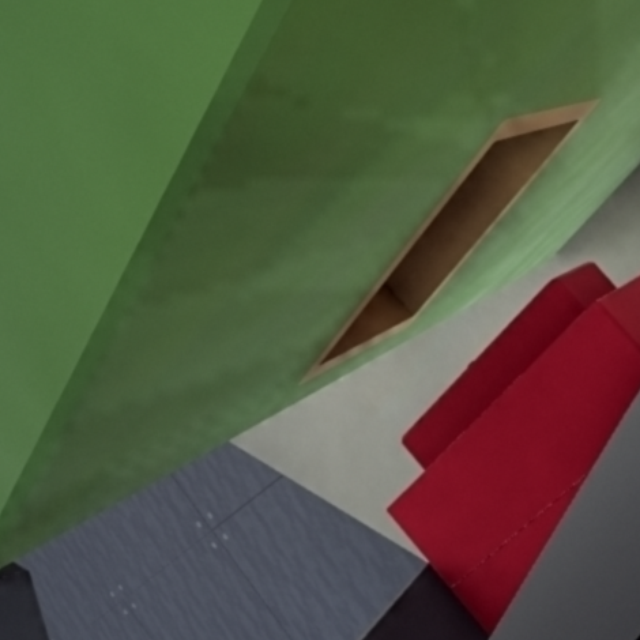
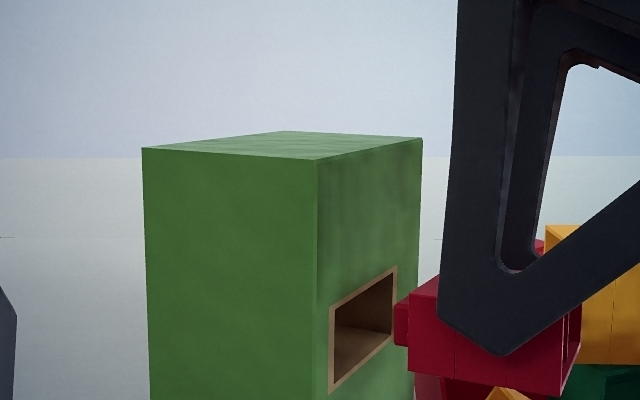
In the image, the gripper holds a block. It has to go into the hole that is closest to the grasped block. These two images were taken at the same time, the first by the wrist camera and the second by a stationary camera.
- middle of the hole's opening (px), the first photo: (446, 245)
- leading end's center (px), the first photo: (491, 351)
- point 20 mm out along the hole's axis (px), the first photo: (580, 394)
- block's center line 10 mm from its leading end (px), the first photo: (561, 432)
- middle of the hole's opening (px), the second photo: (365, 323)
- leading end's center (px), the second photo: (413, 310)
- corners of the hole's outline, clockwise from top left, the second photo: (334, 309), (393, 271), (391, 335), (333, 384)
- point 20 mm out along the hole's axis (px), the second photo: (450, 339)
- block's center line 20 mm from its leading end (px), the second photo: (505, 322)
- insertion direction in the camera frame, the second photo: [-0.88, -0.09, 0.46]
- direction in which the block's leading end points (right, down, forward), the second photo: [-0.89, -0.05, 0.45]
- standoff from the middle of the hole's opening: 0.0114 m
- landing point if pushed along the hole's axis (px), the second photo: (365, 301)
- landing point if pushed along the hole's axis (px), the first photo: (411, 262)

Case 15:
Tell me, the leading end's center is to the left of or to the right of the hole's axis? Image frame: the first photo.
left

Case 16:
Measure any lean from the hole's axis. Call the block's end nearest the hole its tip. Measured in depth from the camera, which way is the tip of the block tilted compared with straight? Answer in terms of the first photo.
Away from the camera

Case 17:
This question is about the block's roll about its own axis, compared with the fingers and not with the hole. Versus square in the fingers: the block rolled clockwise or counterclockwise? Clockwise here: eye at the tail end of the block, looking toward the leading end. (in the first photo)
counterclockwise

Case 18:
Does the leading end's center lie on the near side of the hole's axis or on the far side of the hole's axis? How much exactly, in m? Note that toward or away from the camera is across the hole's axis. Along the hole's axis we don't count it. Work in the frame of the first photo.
0.0040 m to the near side

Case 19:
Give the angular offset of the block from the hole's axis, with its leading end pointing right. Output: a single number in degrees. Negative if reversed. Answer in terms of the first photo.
+1

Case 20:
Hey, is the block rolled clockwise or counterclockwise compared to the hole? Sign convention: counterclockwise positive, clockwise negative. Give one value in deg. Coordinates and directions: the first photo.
-3

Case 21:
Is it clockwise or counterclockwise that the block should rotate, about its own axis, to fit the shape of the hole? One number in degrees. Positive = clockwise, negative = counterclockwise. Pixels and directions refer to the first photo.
-3

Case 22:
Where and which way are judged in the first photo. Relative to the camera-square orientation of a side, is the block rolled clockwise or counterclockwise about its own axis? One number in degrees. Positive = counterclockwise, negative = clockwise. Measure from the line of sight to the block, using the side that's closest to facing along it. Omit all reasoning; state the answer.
+35

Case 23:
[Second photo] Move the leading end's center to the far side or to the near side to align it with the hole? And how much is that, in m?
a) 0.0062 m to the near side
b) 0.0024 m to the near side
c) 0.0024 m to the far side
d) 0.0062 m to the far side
c

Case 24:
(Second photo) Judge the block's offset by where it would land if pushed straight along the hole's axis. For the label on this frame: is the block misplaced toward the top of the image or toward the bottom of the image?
Top

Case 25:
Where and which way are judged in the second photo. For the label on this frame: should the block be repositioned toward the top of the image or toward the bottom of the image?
Bottom
